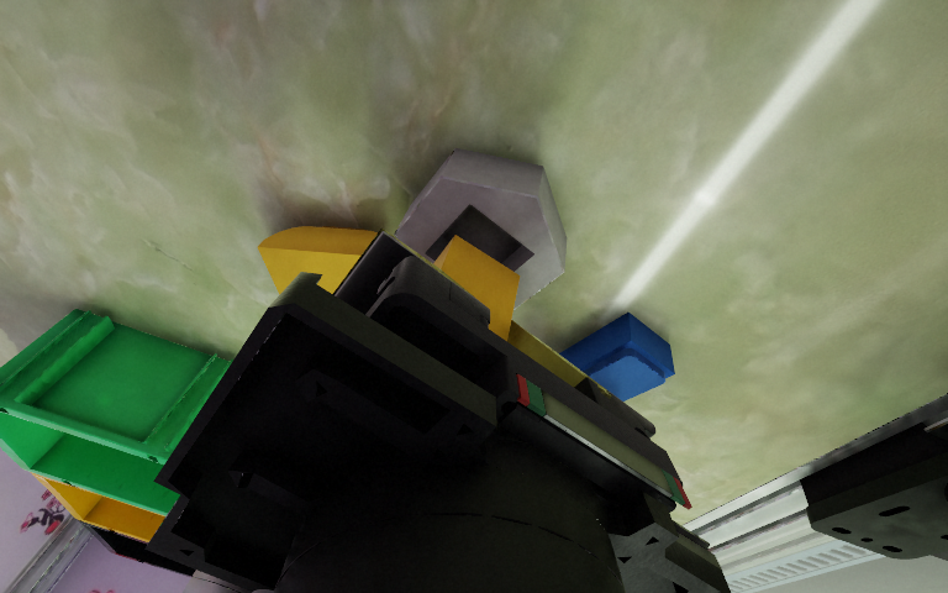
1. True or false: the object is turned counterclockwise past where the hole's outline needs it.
True

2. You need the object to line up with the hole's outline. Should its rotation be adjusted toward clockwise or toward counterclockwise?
It should be adjusted toward clockwise.

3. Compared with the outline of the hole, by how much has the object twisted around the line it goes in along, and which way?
Anticlockwise, 5°.

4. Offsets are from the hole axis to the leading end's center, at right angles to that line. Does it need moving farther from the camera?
No.
